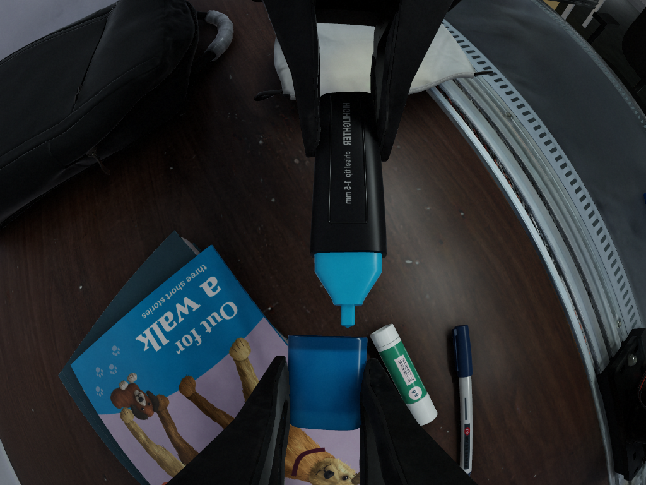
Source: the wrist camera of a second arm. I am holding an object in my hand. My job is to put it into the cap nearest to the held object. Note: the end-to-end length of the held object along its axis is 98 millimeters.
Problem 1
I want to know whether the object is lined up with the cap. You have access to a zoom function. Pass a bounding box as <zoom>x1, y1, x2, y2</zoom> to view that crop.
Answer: <zoom>280, 190, 470, 380</zoom>
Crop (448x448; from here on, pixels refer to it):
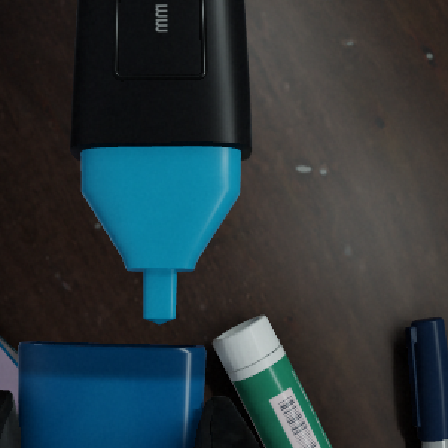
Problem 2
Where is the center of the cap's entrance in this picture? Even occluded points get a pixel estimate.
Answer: [112, 345]
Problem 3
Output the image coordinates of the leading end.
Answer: [159, 325]
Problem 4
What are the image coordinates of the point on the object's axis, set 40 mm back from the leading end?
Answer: [161, 63]
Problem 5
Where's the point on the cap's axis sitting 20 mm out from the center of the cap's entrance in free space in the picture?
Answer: [116, 211]
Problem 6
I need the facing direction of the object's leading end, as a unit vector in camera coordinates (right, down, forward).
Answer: [-0.03, 0.96, -0.28]
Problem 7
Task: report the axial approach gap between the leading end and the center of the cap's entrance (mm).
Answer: 3.1 mm
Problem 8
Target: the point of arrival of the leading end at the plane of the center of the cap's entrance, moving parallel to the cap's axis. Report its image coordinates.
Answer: [158, 346]
